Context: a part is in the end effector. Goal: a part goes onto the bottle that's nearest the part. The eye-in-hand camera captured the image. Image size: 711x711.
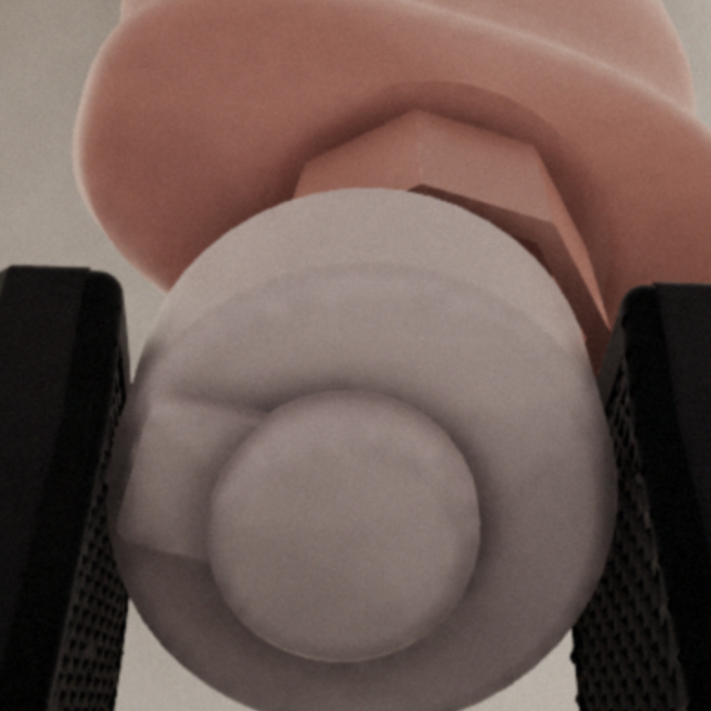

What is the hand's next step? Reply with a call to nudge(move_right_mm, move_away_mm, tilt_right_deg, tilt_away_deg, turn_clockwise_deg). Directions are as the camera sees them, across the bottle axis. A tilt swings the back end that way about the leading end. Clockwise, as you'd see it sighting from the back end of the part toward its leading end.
nudge(4.0, -2.2, 0, 3, 0)
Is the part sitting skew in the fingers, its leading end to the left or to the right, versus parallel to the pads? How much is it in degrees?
2° right
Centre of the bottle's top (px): [436, 349]
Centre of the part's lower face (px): [366, 395]
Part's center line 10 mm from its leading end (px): [365, 474]
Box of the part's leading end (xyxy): [141, 182, 589, 594]
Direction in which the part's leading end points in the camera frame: [-0.08, -0.27, 0.96]
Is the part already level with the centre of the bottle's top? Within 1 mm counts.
Yes
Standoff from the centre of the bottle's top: 1.0 mm
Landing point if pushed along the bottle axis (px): [367, 387]
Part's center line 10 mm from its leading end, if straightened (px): [366, 483]
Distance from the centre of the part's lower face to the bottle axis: 4.6 mm
